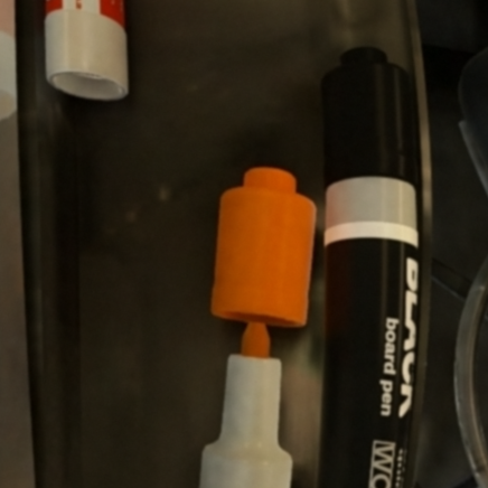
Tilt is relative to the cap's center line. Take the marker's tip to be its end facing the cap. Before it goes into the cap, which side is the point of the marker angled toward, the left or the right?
It's angled toward the left.
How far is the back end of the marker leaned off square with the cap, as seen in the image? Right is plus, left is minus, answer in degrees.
2°
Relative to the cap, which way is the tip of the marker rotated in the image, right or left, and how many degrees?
Left, 2 degrees
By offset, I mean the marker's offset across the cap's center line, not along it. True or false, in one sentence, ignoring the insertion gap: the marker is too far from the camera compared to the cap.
False, it is not too far from the camera.
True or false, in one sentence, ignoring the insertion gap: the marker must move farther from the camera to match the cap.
True, it must move farther from the camera.
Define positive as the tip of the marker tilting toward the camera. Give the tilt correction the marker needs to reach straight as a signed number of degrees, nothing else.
-6
